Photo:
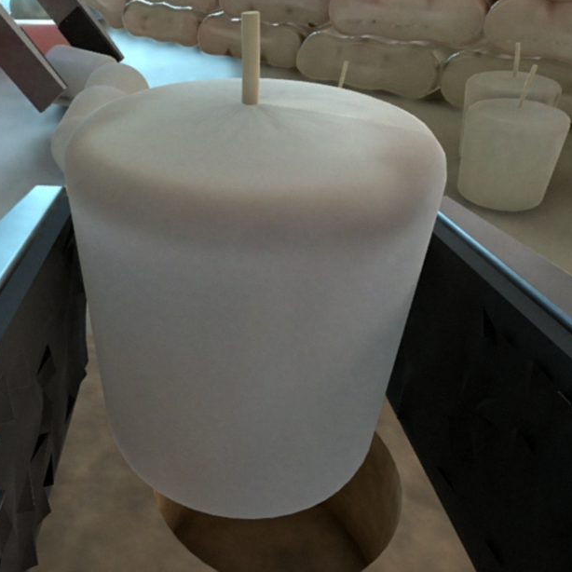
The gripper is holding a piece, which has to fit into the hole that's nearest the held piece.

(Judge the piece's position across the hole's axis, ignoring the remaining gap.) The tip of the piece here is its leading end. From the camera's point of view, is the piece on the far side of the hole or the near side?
The near side
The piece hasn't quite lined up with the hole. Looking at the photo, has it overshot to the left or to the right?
It has overshot to the left.
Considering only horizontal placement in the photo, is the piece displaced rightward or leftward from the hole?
It's displaced leftward.
